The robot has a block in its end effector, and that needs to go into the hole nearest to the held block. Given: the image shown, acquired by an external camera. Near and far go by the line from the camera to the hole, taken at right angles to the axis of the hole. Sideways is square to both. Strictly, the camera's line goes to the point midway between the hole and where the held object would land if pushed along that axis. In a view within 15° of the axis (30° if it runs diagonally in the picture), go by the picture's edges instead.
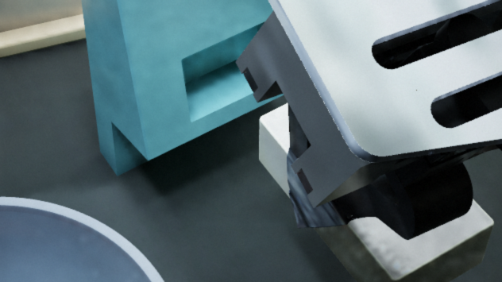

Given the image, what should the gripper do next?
Swing the block's back end 7 degrees up in the image and 10 degrees towards the camera, pivoting on its leading end. Move the block 0.23 cm down in the image. Then push it straight in.
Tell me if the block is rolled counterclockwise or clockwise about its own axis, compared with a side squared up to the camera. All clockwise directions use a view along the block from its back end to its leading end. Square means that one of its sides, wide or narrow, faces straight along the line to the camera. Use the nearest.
Clockwise
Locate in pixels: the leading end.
(303,114)
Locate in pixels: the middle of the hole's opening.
(238,67)
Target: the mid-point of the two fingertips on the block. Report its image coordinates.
(353,179)
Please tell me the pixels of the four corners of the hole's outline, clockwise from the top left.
(181,59), (285,12), (290,75), (190,122)
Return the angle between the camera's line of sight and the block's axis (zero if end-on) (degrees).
60 degrees
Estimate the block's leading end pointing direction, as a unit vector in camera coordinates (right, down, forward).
[-0.54, -0.66, 0.51]
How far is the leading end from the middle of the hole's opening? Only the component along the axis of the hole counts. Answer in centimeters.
3.37 cm
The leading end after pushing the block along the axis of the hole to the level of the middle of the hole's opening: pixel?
(245,64)
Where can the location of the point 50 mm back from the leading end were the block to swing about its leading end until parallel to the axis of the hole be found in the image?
(404,200)
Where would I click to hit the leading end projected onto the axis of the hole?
(296,117)
